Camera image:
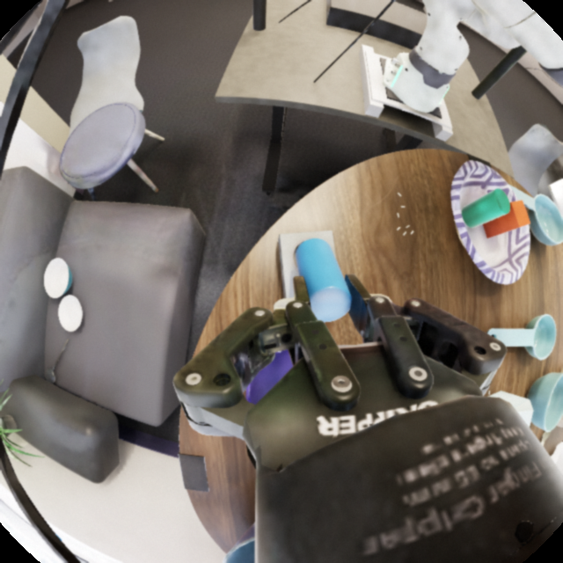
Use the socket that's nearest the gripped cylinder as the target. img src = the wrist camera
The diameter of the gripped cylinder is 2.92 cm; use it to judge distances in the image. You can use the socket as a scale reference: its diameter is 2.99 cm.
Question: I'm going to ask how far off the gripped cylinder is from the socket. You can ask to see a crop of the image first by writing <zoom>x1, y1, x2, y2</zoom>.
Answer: <zoom>200, 110, 410, 320</zoom>
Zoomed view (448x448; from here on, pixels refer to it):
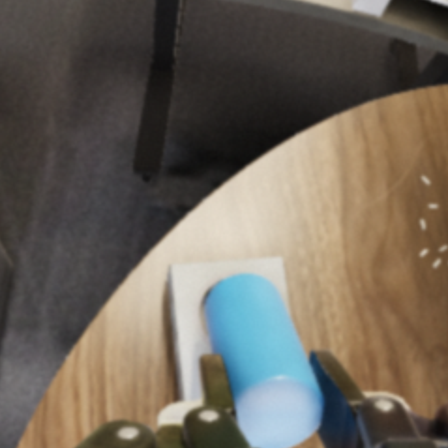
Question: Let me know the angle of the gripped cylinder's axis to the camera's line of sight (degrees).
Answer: 33°
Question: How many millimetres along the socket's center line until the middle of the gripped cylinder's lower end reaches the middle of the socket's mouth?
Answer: Can't tell exactly at this size: about 12 to 34 mm. A closer look would help.
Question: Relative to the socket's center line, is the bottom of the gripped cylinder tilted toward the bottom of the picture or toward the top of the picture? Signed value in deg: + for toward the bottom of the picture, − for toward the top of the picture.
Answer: -43
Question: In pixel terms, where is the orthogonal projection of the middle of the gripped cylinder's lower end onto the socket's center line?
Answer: (243, 306)
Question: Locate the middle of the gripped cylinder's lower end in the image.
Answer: (243, 307)
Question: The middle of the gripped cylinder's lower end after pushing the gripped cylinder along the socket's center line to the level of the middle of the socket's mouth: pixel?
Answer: (236, 314)
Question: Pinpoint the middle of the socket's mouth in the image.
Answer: (236, 313)
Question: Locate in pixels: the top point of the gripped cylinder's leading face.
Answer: (247, 272)
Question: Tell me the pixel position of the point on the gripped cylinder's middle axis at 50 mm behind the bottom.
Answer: (269, 395)
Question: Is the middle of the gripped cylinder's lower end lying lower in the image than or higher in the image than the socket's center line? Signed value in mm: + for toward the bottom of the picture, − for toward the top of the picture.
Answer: 0.4
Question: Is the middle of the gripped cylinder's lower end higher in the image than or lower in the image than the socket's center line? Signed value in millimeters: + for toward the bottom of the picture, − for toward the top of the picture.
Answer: 0.4
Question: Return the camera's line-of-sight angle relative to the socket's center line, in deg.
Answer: 15°
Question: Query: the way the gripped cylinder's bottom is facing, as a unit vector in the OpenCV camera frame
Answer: [-0.06, -0.61, 0.79]
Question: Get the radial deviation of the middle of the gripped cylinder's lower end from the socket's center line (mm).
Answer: 0.4 mm
